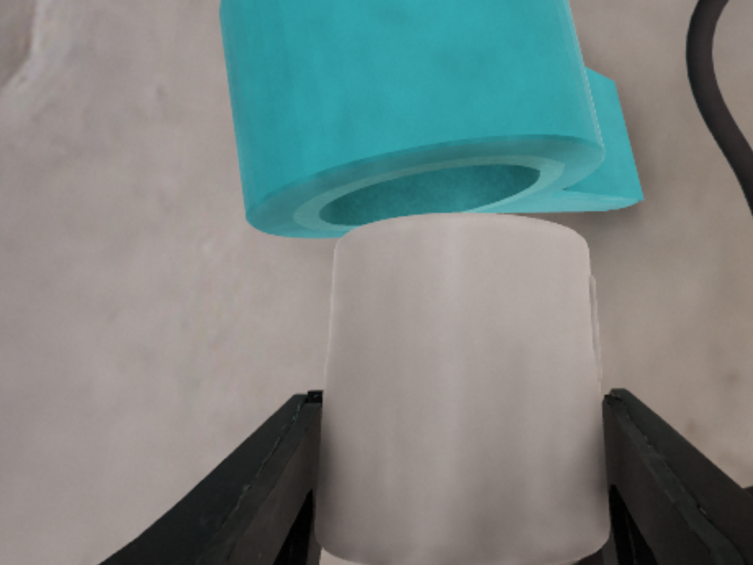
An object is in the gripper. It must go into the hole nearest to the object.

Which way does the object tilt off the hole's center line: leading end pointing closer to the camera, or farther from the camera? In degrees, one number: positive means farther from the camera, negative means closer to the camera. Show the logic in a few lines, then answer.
If it were straight, the object would be seen about 83° from end-on
It's seen about 76° from end-on
Its tail end leans 83 - 76 = 7° closer to the camera, so its leading end points farther from the camera
Answer: +7

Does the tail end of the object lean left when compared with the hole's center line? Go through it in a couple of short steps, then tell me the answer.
Leading end at [461, 248]
30 mm back along its center line: [462, 439]
If it were straight, that would be at [497, 432]
The difference has a component of 35.7 px left
At about 6.45 px/mm, that's 35.7 / 6.45 = 5.5 mm
Its tail end leans asin(5.5 / 30) = 11° that way, so its leading end points right
Answer: yes

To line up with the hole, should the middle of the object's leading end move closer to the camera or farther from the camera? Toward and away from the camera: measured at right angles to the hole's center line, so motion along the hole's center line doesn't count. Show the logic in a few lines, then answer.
Leading end at [461, 248], hole at [430, 199]
Gap along the axis ≈ 13.6 mm
Pushed straight in, it lands at [446, 170]
Its miss has a component of 25.4 px closer to the camera
Scale that way ≈ 1.19 px/mm
Offset = 25.4 / 1.19 = 21.3 mm
Answer: farther

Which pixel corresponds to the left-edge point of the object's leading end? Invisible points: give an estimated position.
[338, 249]

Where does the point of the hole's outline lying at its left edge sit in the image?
[320, 219]

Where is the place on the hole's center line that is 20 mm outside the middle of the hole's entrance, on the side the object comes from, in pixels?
[448, 295]

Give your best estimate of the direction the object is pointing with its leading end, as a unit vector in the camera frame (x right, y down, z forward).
[0.00, -0.95, 0.30]

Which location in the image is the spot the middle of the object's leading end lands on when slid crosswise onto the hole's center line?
[443, 264]
